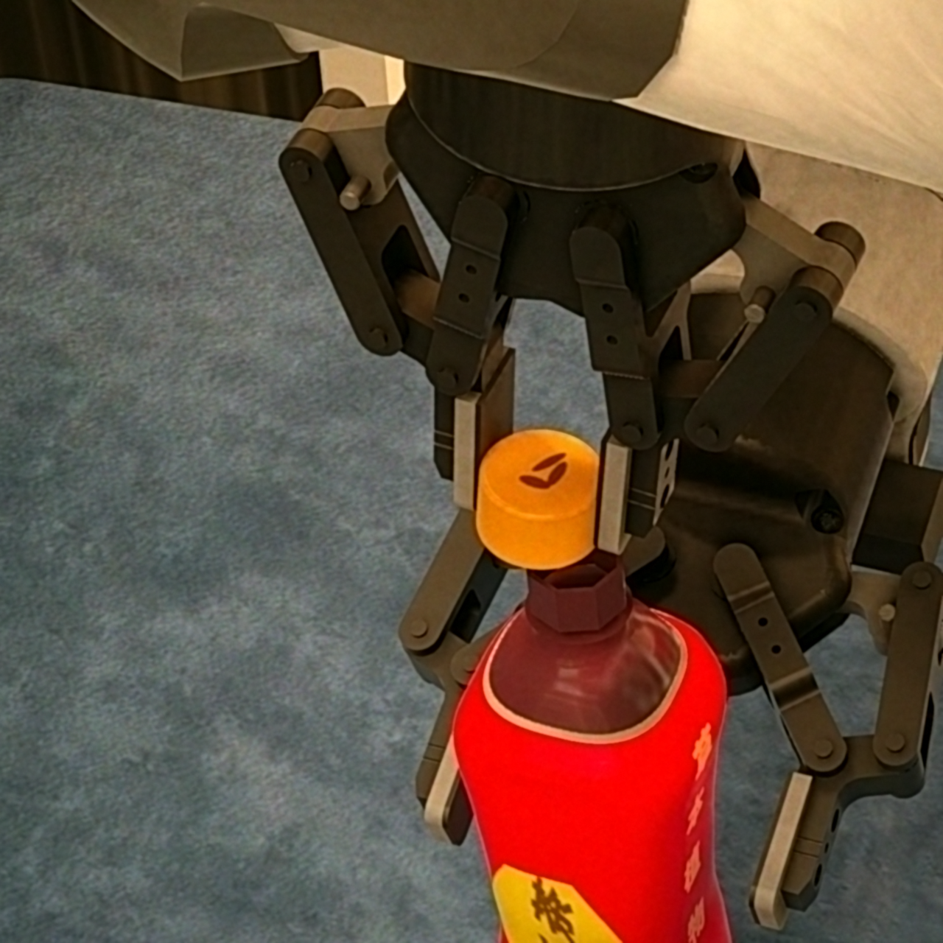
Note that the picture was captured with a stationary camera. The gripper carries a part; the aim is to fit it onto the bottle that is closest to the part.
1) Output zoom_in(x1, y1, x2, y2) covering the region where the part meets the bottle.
zoom_in(410, 400, 660, 650)
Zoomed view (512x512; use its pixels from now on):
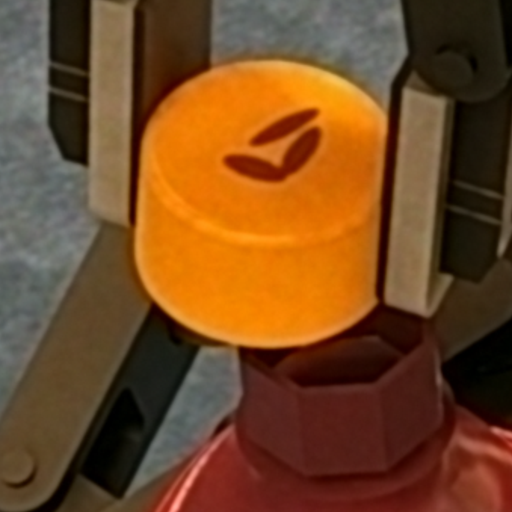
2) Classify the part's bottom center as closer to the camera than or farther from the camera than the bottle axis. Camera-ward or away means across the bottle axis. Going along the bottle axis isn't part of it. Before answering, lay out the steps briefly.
Bottom at (264, 254), bottle at (335, 321)
Gap along the axis ≈ 11.6 mm
Pushed straight on, it lands at (272, 321)
Its miss has a component of 6.5 px farther from the camera
Scale that way ≈ 6.15 px/mm
Offset = 6.5 / 6.15 = 1.1 mm
Answer: Farther
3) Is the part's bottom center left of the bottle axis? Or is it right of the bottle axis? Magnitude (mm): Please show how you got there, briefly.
Bottom at (264, 254), bottle at (335, 321)
Gap along the axis ≈ 11.6 mm
Pushed straight on, it lands at (272, 321)
Its miss has a component of 63.1 px left
Scale that way ≈ 8.45 px/mm
Offset = 63.1 / 8.45 = 7.5 mm
Answer: Left, 7.5 mm
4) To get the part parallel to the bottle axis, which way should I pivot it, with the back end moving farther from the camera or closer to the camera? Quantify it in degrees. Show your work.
If it were straight, the part would be seen about 44° from end-on
It's seen about 44° from end-on
Its back end leans 44 - 44 = 0°
Answer: 0°
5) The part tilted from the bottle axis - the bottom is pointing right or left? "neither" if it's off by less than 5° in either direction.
Left
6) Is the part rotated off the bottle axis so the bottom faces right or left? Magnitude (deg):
Left, 7°
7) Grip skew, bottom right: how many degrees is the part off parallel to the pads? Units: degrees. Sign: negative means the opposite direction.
-1
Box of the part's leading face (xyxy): [135, 161, 393, 349]
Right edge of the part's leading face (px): (393, 250)
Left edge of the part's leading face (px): (135, 257)
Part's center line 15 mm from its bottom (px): (269, 164)
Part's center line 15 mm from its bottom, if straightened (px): (254, 164)
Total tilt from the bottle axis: 7°
